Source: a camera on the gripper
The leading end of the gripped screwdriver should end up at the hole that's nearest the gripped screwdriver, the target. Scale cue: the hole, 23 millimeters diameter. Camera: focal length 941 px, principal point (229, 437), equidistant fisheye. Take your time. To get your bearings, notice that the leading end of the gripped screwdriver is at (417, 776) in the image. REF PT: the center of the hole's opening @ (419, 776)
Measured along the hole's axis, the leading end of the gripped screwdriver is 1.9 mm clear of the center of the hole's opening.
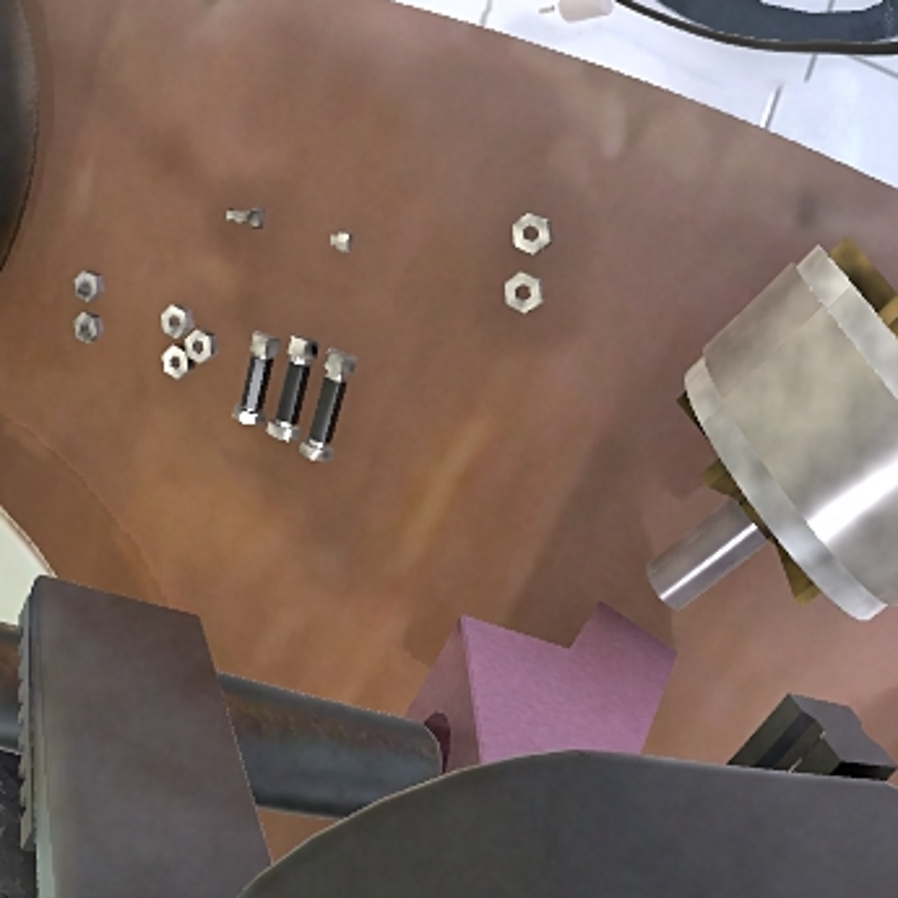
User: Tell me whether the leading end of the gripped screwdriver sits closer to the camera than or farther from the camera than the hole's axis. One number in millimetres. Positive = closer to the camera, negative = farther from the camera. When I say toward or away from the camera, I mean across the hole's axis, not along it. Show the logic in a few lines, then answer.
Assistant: Leading end at (417, 776), hole at (419, 776)
Gap along the axis ≈ 1.9 mm
Pushed straight in, it lands at (428, 779)
Its miss has a component of 8.5 px closer to the camera
Scale that way ≈ 1.97 px/mm
Offset = 8.5 / 1.97 = 4.3 mm
So: +4.3
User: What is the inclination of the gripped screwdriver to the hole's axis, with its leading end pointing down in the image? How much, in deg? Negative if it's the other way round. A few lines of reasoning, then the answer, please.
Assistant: Leading end at (417, 776)
50 mm back along its center line: (122, 716)
If it were straight, that would be at (118, 682)
The difference has a component of 29.1 px down in the image
At about 6.71 px/mm, that's 29.1 / 6.71 = 4.3 mm
Its back end leans asin(4.3 / 50) = 5° that way, so its leading end points up in the image
So: -5
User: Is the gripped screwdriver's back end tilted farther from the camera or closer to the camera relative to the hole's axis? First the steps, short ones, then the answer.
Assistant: If it were straight, the gripped screwdriver would be seen about 71° from end-on
It's seen about 55° from end-on
Its back end leans 71 - 55 = 16° closer to the camera, so its leading end points farther from the camera
So: closer
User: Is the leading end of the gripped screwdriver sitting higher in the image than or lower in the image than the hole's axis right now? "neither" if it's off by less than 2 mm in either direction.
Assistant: neither
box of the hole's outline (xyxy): [391, 711, 450, 840]
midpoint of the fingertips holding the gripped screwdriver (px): (82, 677)
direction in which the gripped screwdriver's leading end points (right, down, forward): [0.90, 0.31, 0.31]
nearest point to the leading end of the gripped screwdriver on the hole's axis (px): (409, 773)
